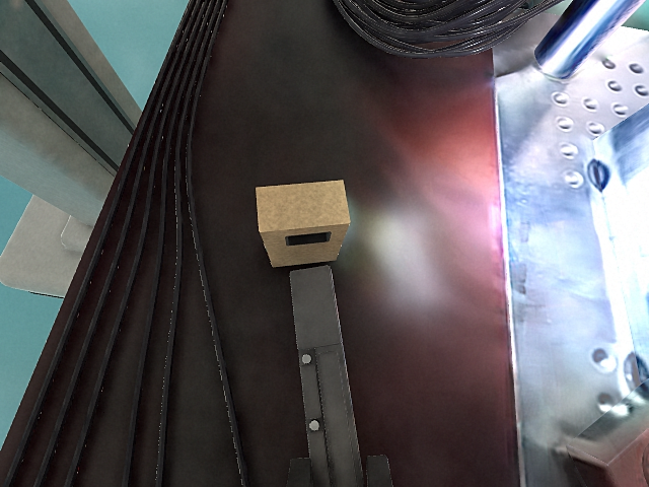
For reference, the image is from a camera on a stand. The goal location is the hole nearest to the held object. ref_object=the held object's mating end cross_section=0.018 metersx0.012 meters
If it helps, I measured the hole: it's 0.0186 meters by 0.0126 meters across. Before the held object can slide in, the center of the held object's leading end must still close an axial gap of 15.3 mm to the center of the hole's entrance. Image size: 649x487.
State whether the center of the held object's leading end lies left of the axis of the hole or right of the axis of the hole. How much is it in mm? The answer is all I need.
left, 0.5 mm

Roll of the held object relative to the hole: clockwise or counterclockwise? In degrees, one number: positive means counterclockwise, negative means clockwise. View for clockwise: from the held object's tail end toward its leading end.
8

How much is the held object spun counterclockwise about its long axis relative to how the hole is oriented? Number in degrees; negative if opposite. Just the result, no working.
8

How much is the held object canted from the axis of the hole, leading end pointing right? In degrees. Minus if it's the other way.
0

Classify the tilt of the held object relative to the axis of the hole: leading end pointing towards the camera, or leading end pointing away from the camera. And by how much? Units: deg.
away, 1°
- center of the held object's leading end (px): (311, 270)
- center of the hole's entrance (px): (308, 239)
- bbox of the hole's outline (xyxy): [287, 232, 328, 245]
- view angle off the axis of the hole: 71°
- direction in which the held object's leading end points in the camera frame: [-0.14, -0.93, 0.33]
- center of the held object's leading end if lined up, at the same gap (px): (312, 270)
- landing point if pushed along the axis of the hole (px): (307, 238)
